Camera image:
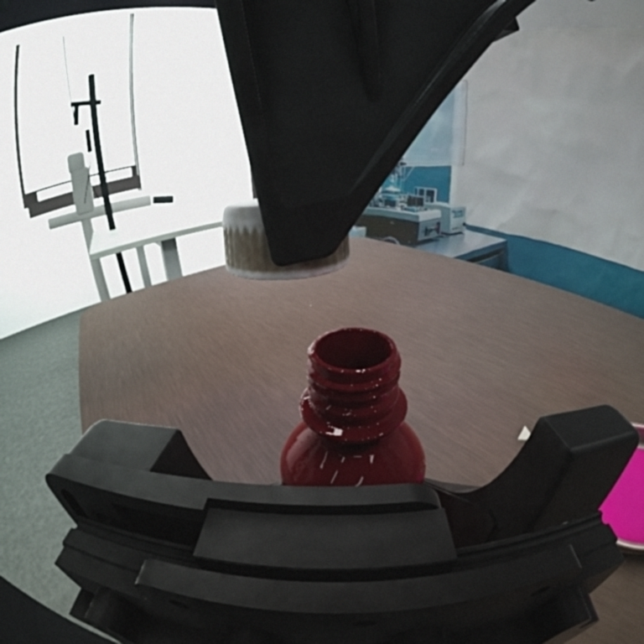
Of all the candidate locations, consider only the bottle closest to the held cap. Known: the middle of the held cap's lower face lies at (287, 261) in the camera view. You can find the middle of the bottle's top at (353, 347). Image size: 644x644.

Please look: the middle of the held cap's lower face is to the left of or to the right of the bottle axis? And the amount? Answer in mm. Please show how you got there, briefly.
Leading end at (287, 261), bottle at (353, 347)
Gap along the axis ≈ 25.4 mm
Pushed straight on, it lands at (296, 350)
Its miss has a component of 58.0 px left
Scale that way ≈ 3.61 px/mm
Offset = 58.0 / 3.61 = 16.1 mm
So: left, 16.1 mm

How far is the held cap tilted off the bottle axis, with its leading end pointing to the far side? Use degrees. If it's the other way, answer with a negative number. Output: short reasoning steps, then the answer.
Leading end at (287, 261)
10 mm back along its center line: (285, 221)
If it were straight, that would be at (284, 221)
The difference has a component of 0.1 px to the far side
At about 0.75 px/mm, that's 0.1 / 0.75 = 0.1 mm
Its top leans asin(0.1 / 10) = 1° that way, so its leading end points to the near side
So: -1

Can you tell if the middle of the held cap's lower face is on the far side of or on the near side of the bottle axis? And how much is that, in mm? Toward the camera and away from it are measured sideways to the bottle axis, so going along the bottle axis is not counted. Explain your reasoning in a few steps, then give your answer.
Leading end at (287, 261), bottle at (353, 347)
Gap along the axis ≈ 25.4 mm
Pushed straight on, it lands at (296, 350)
Its miss has a component of 0.3 px to the near side
Scale that way ≈ 1.86 px/mm
Offset = 0.3 / 1.86 = 0.2 mm
So: near side, 0.2 mm

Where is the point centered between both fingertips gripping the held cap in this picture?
(300, 244)

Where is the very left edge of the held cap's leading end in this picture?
(228, 264)

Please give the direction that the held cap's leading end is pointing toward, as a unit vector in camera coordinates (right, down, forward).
[0.02, 0.90, 0.43]
